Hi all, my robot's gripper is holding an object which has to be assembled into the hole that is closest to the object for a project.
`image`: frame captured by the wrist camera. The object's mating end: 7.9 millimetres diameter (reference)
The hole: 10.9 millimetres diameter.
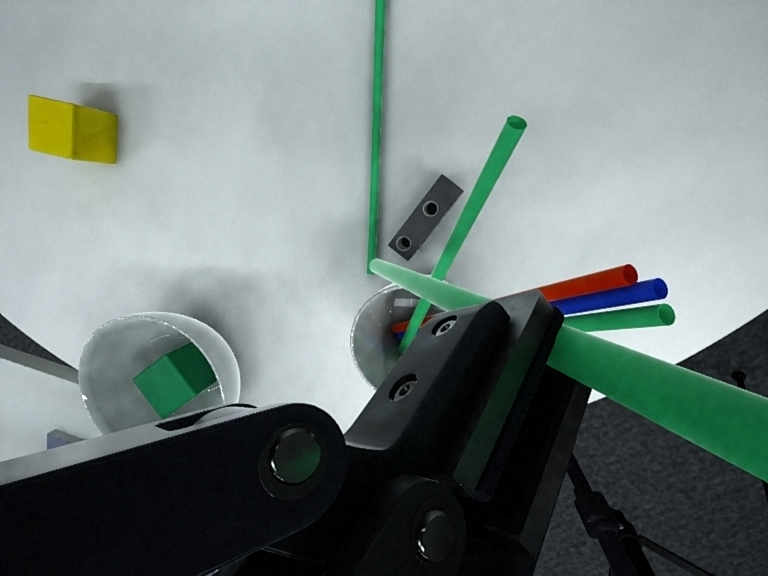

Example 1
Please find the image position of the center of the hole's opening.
(403, 243)
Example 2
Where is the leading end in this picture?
(376, 265)
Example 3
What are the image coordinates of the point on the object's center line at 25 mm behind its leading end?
(387, 270)
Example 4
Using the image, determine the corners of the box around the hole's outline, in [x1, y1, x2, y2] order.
[397, 237, 410, 250]
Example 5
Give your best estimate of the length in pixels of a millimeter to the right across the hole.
1.2
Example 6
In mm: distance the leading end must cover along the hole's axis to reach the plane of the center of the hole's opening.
Hard to tell when looking along the axis: roughly 89 to 124 mm. A look from the side would help.
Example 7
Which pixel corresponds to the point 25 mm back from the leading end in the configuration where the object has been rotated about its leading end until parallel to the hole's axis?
(365, 273)
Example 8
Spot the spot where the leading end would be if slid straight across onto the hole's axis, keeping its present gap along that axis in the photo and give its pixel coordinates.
(372, 263)
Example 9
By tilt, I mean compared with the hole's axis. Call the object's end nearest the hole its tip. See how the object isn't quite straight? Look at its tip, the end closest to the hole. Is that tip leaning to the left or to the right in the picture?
Left
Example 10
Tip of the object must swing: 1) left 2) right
2
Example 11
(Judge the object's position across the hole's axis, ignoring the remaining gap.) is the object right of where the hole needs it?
yes
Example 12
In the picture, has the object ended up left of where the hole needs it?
No
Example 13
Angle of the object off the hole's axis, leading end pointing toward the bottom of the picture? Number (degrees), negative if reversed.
+3
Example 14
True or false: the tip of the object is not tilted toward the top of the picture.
True
